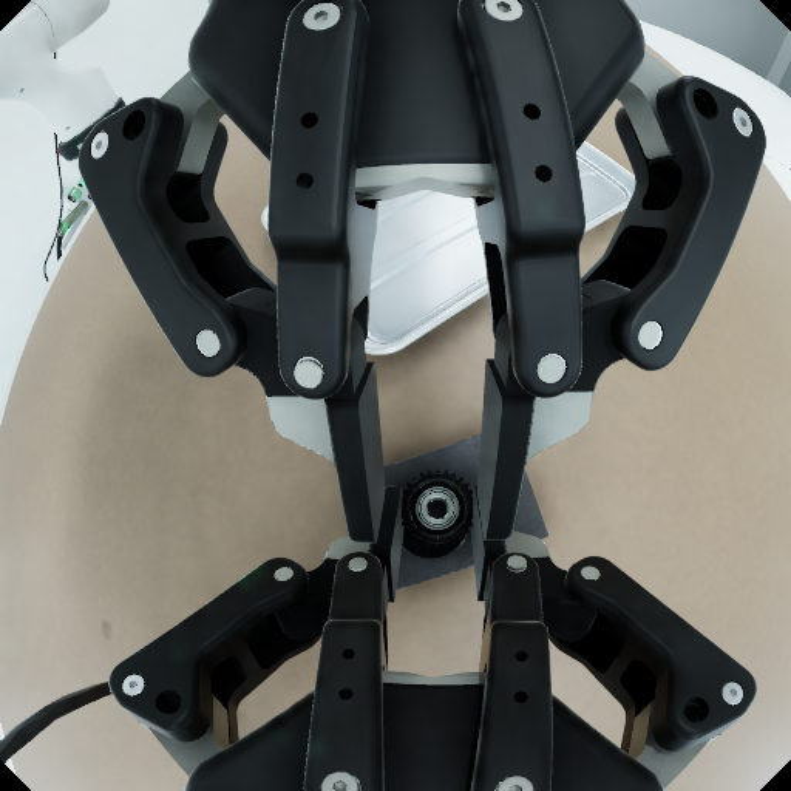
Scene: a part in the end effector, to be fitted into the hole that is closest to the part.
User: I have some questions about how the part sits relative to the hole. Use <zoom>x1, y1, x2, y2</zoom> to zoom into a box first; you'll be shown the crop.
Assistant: <zoom>360, 420, 530, 590</zoom>
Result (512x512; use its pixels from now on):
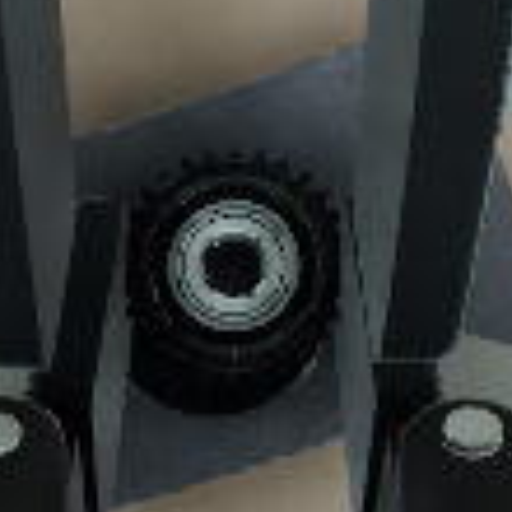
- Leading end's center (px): (233, 268)
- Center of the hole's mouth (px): (213, 307)
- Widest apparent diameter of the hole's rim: 235 px
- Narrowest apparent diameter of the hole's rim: 228 px
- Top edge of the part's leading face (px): (231, 158)
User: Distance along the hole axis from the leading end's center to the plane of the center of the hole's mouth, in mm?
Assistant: Unclear from nearly end-on: probably 0 to 12 mm. A look from the side would settle it.
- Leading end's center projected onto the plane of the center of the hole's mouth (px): (233, 268)
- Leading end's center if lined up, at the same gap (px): (213, 307)
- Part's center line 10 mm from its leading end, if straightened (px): (235, 266)
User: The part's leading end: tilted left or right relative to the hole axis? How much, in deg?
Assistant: 1 degree right
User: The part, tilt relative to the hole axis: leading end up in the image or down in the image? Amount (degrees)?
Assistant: 0 degrees
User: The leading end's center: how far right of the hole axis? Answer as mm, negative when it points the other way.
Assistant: 2.6
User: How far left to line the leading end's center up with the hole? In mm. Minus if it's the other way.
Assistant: 2.6
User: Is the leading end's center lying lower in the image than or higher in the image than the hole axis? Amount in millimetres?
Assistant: 5.0 mm higher
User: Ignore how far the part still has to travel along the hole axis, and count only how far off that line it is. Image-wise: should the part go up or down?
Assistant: Down
